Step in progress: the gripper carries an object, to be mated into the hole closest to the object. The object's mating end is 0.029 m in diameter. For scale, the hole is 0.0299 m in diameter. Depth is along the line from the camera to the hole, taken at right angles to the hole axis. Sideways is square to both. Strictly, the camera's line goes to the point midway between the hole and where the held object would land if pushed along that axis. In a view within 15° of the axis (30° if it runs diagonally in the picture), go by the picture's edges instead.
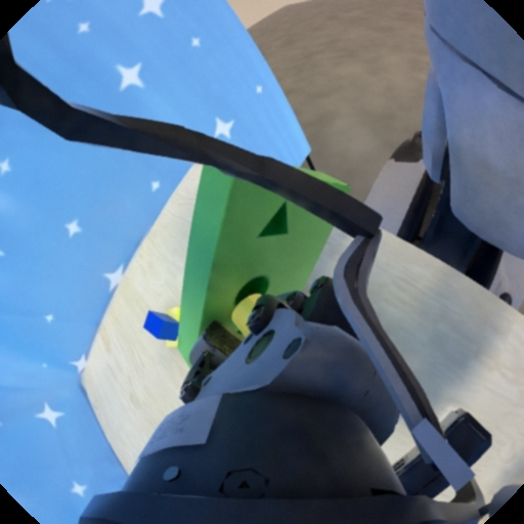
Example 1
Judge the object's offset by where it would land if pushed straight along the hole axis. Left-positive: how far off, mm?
9.6 mm
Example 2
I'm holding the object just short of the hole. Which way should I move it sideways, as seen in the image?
Right.
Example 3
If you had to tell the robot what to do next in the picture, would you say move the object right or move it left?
I'd say move it right.
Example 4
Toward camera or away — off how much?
11.1 mm away from the camera.
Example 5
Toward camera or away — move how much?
11.1 mm toward the camera.
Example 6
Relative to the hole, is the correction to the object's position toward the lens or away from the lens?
Toward the lens
